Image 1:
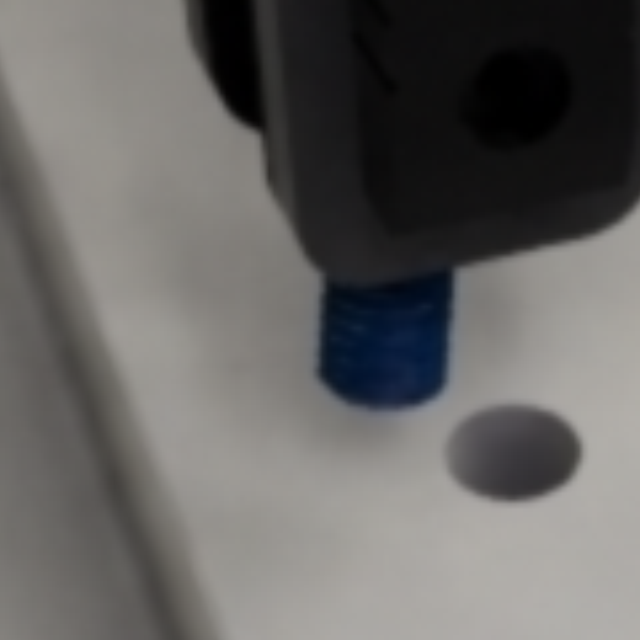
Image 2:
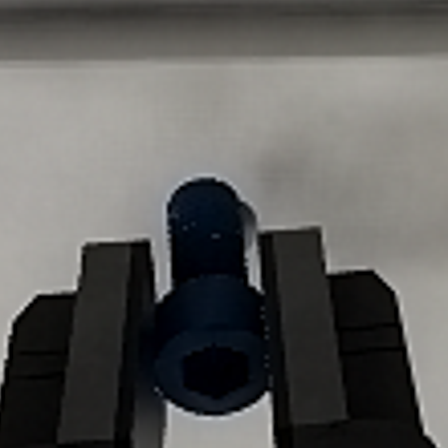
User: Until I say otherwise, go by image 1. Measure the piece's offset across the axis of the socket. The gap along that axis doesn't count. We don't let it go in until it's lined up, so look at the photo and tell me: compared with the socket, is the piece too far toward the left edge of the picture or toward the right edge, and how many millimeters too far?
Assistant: Toward the left edge, 8.3 mm
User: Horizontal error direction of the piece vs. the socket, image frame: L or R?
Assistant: L
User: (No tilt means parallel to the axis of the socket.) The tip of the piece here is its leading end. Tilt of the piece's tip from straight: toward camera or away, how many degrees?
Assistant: Toward, 11°
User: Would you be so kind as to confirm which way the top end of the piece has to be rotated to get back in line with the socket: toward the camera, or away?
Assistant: Toward
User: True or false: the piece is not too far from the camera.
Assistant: True
